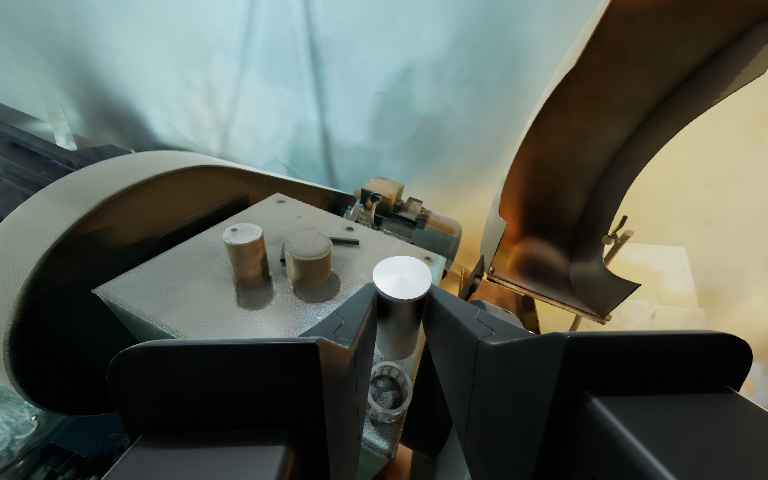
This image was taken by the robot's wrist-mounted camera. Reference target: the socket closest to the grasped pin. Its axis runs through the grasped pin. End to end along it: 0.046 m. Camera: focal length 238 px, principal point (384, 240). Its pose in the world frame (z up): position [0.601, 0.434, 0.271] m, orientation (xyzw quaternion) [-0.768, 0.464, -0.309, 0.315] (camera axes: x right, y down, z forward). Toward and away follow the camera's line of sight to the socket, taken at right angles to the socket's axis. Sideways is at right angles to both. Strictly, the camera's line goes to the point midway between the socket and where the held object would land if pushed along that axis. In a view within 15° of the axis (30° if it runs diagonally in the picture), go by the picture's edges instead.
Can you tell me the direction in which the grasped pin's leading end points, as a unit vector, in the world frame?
[0.06, -0.16, -0.99]
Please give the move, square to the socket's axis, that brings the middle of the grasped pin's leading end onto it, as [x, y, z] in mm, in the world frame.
[-10.8, -5.3, 0.0]
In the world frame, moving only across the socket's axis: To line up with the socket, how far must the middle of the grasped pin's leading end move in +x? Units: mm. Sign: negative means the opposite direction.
-10.8
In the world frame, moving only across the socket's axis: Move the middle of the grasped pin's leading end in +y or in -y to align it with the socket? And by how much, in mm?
-y, 5.3 mm
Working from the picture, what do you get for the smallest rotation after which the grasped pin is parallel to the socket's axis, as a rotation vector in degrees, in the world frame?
[9, 3, 0]
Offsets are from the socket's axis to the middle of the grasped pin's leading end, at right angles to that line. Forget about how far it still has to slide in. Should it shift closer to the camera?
Yes
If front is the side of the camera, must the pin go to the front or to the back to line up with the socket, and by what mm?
To the front, 10.5 mm.
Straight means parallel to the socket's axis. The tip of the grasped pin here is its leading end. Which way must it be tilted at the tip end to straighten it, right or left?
left
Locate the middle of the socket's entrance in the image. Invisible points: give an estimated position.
(388, 385)
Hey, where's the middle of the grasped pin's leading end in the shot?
(396, 340)
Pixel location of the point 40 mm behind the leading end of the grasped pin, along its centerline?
(401, 284)
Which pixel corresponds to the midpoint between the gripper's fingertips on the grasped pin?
(394, 293)
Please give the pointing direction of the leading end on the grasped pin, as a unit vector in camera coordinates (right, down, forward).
[-0.02, 0.79, 0.61]
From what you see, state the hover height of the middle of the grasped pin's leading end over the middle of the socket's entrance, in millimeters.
22.6 mm
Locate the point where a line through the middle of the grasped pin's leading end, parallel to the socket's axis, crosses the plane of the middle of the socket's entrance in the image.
(387, 361)
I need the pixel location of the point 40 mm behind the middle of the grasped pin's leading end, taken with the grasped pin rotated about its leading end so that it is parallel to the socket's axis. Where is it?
(418, 286)
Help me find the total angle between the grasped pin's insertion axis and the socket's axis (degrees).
10 degrees
